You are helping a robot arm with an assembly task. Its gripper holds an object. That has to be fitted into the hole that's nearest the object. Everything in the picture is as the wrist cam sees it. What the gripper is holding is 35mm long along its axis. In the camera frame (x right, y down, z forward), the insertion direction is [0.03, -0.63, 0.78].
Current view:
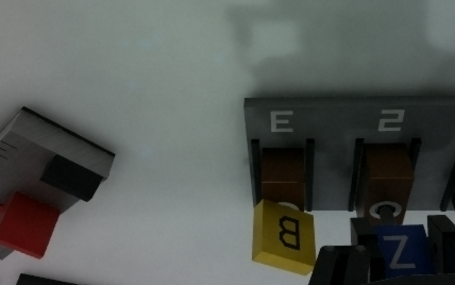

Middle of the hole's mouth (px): [385, 210]
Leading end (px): [384, 209]
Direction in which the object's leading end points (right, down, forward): [0.00, -0.56, 0.83]
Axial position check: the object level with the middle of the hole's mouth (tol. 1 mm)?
Yes
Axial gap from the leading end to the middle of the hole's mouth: 0.6 mm
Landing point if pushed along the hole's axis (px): [384, 207]
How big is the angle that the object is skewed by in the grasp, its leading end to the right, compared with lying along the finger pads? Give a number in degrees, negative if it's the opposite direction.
0
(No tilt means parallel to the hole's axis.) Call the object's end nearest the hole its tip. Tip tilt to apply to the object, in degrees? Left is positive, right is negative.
-3°
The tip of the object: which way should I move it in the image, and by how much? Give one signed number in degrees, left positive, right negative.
-3°
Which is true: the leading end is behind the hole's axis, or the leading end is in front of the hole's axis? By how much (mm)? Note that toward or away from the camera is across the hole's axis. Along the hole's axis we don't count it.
2.1 mm in front
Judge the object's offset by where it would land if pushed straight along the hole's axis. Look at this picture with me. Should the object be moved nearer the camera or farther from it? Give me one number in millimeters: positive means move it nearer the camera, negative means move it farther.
-2.1 mm
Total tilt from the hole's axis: 5°
